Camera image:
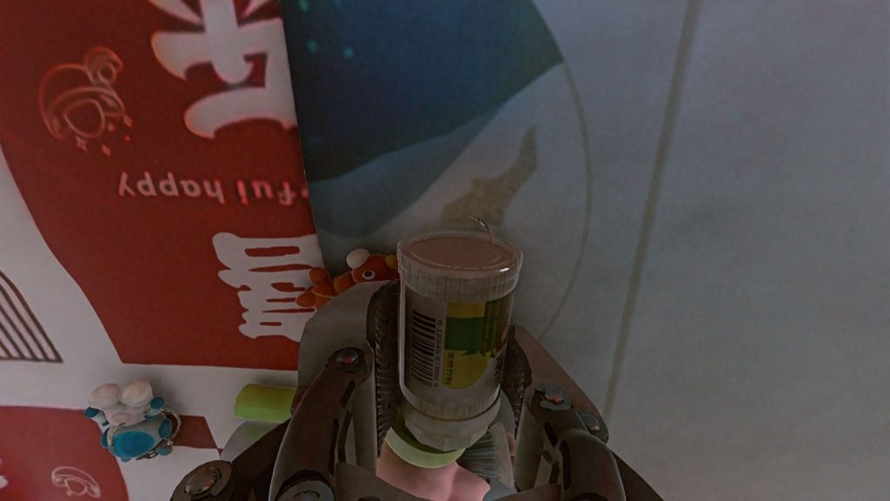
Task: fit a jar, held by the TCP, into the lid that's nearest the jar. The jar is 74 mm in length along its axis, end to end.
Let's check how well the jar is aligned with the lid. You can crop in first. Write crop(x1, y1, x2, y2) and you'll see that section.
crop(280, 131, 650, 501)
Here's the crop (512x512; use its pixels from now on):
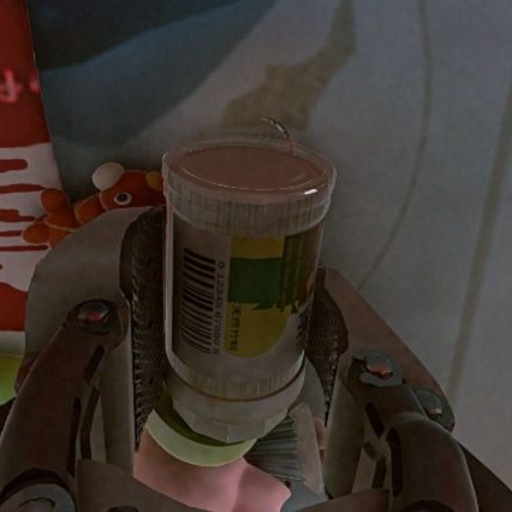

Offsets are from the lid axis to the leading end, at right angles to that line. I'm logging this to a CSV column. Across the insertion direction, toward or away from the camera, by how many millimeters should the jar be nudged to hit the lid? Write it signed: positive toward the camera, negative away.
-4.3

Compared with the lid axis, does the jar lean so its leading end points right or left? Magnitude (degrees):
right, 13.5°

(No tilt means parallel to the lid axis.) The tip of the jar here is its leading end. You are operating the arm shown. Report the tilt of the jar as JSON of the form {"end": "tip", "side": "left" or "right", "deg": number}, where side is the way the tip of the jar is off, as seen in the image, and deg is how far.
{"end": "tip", "side": "right", "deg": 13.5}

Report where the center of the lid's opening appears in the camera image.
(209, 379)

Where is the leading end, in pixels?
(230, 385)

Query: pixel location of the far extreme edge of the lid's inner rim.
(226, 340)

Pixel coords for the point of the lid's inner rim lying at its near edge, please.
(187, 430)

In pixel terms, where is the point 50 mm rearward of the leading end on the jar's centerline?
(242, 243)

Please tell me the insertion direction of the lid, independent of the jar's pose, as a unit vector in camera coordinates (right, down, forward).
[-0.29, 0.88, 0.37]

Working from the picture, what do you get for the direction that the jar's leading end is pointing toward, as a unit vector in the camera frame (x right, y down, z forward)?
[-0.06, 0.93, 0.35]

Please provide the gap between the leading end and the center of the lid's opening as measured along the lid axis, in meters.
0.0066 m

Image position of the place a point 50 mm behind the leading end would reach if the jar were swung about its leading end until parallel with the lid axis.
(286, 253)

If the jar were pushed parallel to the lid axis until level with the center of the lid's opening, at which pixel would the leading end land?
(224, 400)
